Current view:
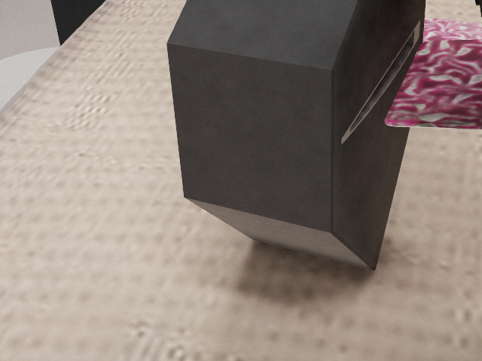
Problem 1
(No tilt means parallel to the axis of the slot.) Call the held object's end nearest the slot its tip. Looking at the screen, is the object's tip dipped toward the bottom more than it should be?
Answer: Yes
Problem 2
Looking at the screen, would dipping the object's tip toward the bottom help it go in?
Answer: No
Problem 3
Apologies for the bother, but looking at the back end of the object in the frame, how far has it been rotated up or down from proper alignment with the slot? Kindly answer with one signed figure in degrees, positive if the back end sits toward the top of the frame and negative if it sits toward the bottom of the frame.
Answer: +8°
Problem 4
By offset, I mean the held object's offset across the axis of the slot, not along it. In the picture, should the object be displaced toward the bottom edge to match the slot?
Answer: Yes
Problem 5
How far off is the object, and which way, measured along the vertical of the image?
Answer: 2.0 mm toward the top
